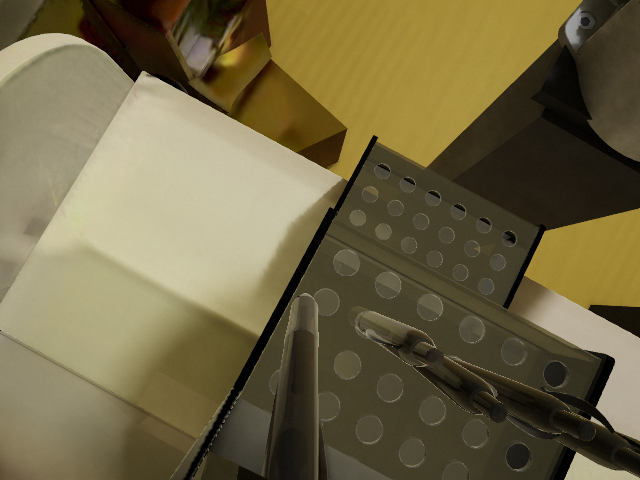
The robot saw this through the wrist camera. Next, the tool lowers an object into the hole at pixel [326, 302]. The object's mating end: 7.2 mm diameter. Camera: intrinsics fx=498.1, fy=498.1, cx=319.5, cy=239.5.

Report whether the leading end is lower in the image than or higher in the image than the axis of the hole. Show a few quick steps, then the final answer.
Leading end at (305, 296), hole at (326, 302)
Gap along the axis ≈ 4.0 mm
Pushed straight in, it lands at (305, 296)
Its miss has a component of 5.7 px toward the top of the picture
Scale that way ≈ 2.35 px/mm
Offset = 5.7 / 2.35 = 2.4 mm
Answer: higher
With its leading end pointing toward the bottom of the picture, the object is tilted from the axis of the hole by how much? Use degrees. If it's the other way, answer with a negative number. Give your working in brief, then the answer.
Leading end at (305, 296)
50 mm back along its center line: (301, 339)
If it were straight, that would be at (306, 298)
The difference has a component of 41.4 px toward the bottom of the picture
At about 3.16 px/mm, that's 41.4 / 3.16 = 13.1 mm
Its tail end leans asin(13.1 / 50) = 15° that way, so its leading end points toward the top of the picture
Answer: -15
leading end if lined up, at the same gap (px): (326, 302)
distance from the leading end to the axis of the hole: 9.2 mm
